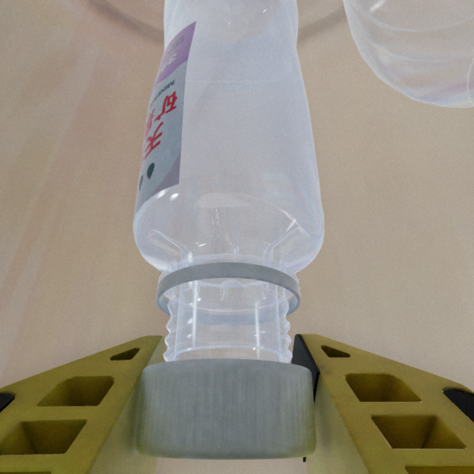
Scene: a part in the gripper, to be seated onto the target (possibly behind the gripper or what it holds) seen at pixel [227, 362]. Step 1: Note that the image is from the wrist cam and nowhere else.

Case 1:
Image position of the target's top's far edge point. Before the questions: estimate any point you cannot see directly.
(227, 373)

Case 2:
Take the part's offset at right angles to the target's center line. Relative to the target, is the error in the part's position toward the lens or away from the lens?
Toward the lens

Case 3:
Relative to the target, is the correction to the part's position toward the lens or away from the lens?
Away from the lens

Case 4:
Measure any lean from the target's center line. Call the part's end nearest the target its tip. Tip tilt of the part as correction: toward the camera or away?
As correction, the tip should be tilted 2° away from the camera.

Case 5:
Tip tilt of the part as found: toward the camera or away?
As found, the tip is tilted 2° toward the camera.

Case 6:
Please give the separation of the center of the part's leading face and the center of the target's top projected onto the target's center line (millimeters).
2.9

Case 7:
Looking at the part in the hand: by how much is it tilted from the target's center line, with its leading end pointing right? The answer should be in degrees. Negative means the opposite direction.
1

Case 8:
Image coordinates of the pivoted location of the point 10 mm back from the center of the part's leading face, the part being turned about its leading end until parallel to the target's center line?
(227, 426)

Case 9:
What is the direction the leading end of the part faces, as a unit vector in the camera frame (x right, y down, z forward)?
[0.01, -0.88, 0.47]

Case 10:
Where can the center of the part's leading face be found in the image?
(227, 373)

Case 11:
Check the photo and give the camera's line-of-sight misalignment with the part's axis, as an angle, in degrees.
82

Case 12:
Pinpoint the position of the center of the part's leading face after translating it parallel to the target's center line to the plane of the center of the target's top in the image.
(227, 358)

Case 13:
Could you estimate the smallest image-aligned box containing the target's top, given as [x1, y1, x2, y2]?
[162, 346, 292, 373]

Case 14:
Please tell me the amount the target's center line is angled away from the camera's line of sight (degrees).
79

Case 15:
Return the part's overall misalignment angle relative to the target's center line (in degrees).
2
